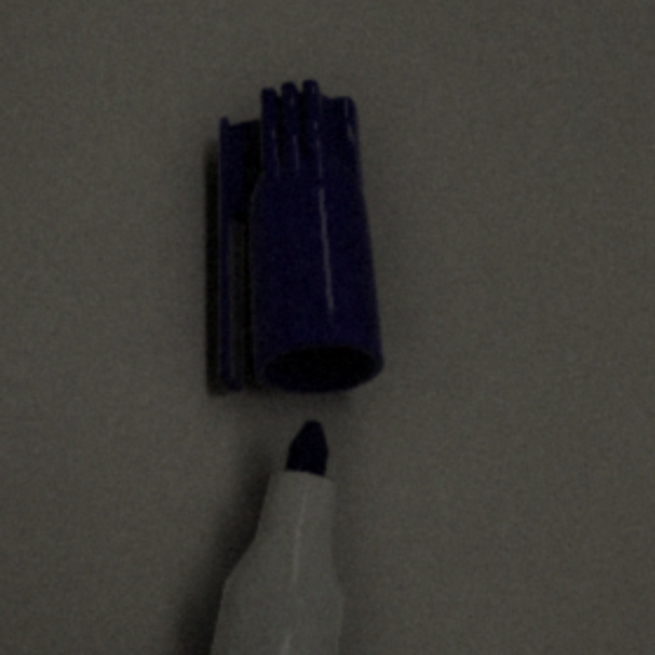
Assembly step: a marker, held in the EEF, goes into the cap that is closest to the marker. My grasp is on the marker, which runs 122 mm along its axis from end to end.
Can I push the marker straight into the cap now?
No. Tilt the marker's back end 12.5° right, pivoting on its leading end. Shift the marker 6 mm farther from the camera. Then push it straight in.

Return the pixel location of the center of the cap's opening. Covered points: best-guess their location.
(319, 370)

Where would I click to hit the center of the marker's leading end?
(313, 420)

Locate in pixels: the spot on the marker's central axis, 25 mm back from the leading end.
(275, 645)

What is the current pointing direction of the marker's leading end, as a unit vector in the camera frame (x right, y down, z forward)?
[0.15, -0.88, 0.45]

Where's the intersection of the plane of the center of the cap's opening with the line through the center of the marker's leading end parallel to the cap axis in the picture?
(309, 350)
